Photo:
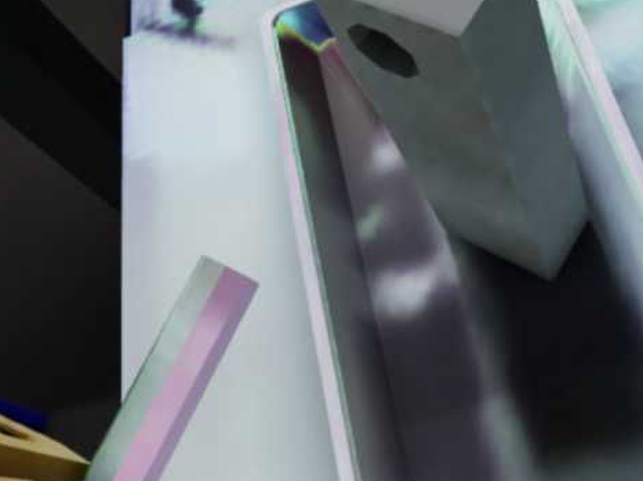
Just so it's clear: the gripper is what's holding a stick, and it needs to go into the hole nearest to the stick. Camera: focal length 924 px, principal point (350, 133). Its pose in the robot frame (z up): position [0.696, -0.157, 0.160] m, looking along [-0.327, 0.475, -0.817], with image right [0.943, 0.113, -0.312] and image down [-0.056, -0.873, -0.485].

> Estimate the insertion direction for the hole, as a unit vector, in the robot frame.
[0.46, 0.89, 0.00]

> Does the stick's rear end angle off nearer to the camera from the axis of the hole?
no

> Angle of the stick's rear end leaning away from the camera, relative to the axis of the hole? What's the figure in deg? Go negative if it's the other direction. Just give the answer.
3

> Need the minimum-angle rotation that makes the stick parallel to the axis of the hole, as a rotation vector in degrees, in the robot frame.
[-5, 3, -4]

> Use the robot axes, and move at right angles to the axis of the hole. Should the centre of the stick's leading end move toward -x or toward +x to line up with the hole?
+x

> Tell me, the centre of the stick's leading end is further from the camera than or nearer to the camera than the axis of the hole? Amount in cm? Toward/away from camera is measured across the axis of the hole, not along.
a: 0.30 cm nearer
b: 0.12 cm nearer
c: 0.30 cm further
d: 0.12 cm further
c

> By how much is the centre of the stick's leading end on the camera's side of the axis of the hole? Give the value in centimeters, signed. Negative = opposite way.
-0.30

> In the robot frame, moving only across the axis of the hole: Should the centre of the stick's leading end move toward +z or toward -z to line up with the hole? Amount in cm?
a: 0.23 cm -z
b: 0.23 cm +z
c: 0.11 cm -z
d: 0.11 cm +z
b

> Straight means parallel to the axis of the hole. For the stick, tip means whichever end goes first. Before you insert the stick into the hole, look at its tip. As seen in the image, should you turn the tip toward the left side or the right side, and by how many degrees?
The right side, 7 degrees

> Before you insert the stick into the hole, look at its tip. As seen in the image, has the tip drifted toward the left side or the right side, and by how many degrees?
The left side, 7 degrees

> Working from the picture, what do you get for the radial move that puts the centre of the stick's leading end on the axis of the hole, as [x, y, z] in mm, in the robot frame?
[1.7, -0.9, 2.3]
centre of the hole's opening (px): (383, 51)
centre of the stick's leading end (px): (230, 269)
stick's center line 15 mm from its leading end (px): (170, 384)
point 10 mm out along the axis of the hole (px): (340, 114)
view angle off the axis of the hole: 69°
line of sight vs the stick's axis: 88°

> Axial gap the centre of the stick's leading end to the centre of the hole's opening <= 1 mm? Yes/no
no
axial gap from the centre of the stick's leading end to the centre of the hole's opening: 3.29 cm
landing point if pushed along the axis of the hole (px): (376, 56)
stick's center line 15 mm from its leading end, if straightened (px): (156, 377)
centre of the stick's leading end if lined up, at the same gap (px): (234, 269)
